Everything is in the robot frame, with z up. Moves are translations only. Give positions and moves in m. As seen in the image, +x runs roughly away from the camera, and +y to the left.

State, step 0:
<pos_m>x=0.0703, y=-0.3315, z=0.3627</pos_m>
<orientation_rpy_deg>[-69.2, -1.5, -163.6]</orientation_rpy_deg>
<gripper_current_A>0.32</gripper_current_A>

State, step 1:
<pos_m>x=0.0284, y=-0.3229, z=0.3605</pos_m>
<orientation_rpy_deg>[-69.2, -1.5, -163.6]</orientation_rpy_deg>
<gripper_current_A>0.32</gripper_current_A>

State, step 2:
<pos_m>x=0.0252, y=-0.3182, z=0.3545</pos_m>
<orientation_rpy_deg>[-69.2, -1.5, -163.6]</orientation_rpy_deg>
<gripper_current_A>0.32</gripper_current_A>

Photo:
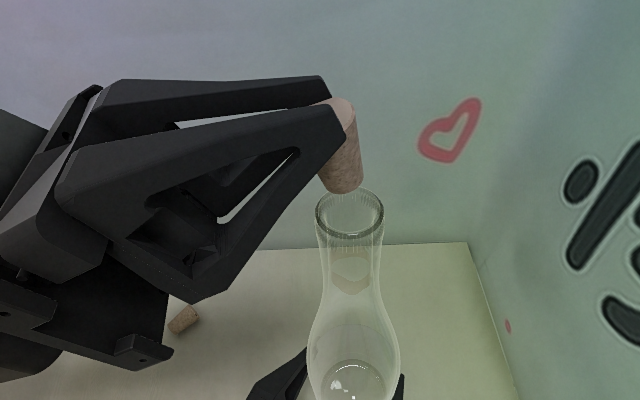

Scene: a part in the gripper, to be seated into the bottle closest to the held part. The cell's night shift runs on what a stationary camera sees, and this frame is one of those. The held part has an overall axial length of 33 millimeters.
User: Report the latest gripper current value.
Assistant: 0.32 A
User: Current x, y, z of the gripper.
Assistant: x=0.0252, y=-0.3182, z=0.3545
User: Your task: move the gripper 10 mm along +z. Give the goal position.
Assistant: x=0.0252, y=-0.3182, z=0.3645
